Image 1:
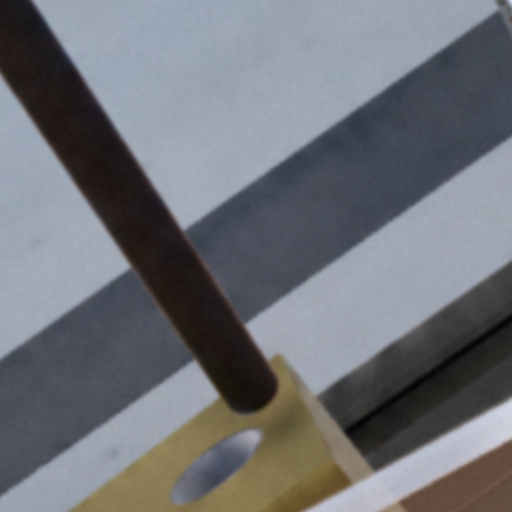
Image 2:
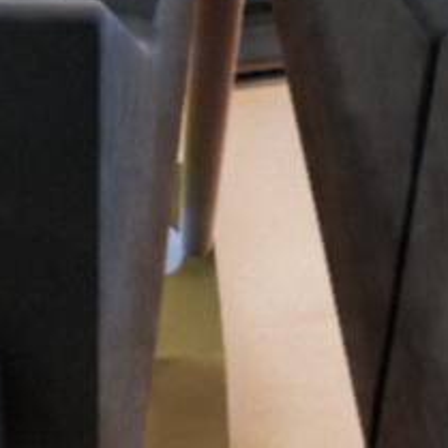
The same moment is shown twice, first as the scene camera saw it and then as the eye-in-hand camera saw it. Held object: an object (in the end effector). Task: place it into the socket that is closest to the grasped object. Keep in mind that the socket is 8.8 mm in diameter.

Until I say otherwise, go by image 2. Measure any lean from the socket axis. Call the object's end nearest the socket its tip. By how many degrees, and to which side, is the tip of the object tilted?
4° to the left
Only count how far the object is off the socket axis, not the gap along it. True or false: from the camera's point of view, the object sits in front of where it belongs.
True
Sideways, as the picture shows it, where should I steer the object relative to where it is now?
Further left
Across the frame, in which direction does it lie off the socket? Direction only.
right
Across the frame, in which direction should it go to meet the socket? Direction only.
left
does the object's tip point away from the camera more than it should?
yes
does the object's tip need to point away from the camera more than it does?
no
